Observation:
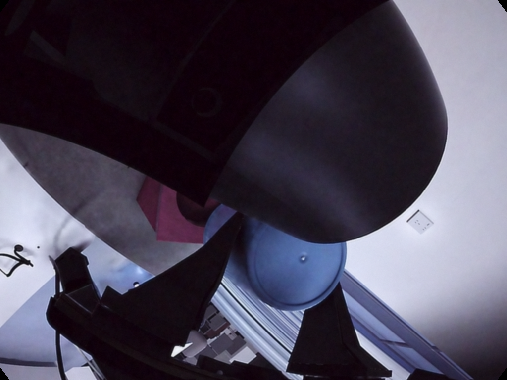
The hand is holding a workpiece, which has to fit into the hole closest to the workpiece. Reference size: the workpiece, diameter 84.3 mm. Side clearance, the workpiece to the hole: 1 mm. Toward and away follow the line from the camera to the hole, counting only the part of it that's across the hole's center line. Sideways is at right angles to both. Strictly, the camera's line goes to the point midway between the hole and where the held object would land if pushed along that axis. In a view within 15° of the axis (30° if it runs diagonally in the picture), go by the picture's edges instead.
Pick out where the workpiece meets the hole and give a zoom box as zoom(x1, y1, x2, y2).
zoom(120, 110, 390, 380)
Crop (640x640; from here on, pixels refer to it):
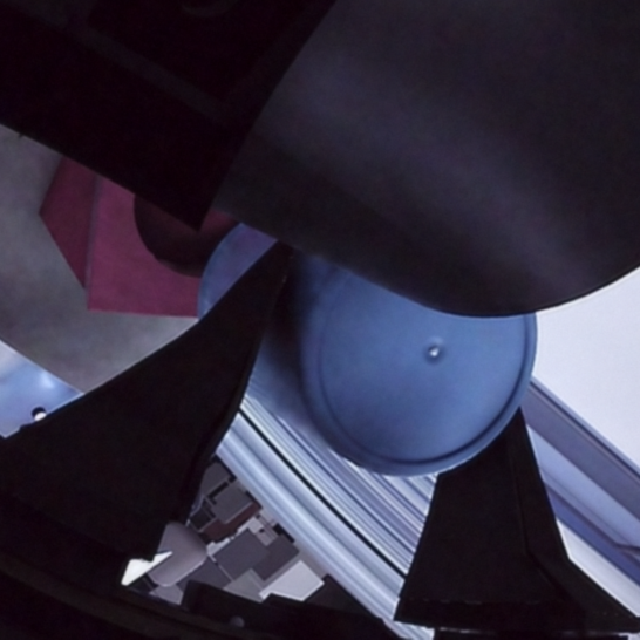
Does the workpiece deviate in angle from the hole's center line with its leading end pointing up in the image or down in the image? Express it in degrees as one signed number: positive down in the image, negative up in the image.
5
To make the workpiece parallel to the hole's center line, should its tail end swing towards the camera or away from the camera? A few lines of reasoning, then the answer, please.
Leading end at (302, 307)
50 mm back along its center line: (342, 321)
If it were straight, that would be at (373, 347)
The difference has a component of 34.7 px towards the camera
At about 2.47 px/mm, that's 34.7 / 2.47 = 14.0 mm
Its tail end leans asin(14.0 / 50) = 16° that way, so its leading end points away from the camera
So: away
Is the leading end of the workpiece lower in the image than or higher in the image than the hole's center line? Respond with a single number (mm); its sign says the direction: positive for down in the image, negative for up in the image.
23.9
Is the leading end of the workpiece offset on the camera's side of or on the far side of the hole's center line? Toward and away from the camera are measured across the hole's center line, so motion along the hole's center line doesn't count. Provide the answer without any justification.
far side
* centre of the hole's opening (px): (207, 205)
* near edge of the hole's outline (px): (142, 170)
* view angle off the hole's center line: 17°
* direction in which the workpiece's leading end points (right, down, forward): [-0.27, 0.14, 0.95]
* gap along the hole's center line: 107.5 mm
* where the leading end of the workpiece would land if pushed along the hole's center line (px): (220, 257)
